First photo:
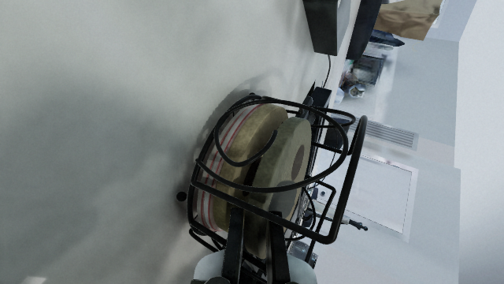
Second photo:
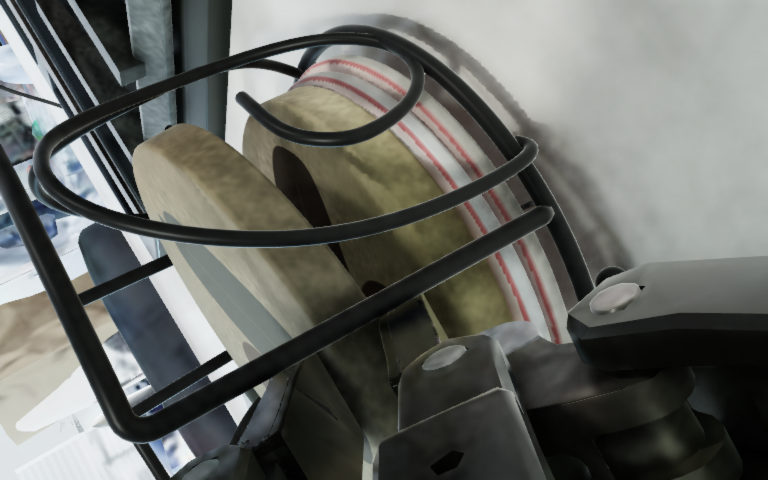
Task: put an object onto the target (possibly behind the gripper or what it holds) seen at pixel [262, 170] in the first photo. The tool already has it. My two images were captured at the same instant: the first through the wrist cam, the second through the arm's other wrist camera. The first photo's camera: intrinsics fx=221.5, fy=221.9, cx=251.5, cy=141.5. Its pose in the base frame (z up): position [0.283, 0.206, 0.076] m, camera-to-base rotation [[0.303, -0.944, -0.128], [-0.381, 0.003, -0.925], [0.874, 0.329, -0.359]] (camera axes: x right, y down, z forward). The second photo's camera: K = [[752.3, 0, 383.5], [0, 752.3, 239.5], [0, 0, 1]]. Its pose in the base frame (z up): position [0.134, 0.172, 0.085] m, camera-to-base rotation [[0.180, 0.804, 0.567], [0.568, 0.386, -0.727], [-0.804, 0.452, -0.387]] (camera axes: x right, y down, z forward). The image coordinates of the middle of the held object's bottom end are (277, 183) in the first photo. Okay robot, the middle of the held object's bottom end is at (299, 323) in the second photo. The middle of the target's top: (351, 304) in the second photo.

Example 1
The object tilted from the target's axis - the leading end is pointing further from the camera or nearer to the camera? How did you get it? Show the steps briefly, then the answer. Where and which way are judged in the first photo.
If it were straight, the object would be seen about 79° from end-on
It's seen about 75° from end-on
Its rear end leans 79 - 75 = 4° nearer to the camera, so its leading end points further from the camera
So: Further
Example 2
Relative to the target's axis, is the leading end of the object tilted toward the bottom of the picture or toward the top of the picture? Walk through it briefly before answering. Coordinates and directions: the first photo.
Leading end at (277, 183)
10 mm back along its center line: (290, 188)
If it were straight, that would be at (290, 188)
The difference has a component of 0.9 px toward the top of the picture
At about 1.41 px/mm, that's 0.9 / 1.41 = 0.6 mm
Its rear end leans asin(0.6 / 10) = 3° that way, so its leading end points toward the bottom of the picture
So: Down
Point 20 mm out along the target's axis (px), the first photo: (287, 181)
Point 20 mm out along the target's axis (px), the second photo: (277, 348)
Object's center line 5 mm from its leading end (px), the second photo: (280, 336)
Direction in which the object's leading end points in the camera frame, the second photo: [0.76, -0.53, 0.37]
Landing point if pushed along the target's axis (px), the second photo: (350, 293)
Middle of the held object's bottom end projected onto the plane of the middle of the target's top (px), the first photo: (260, 176)
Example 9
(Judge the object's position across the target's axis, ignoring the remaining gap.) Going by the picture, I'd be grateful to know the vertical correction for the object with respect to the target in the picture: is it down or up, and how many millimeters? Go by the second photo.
Down, 2.4 mm
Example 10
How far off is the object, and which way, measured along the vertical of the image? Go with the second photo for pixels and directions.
2.4 mm toward the top
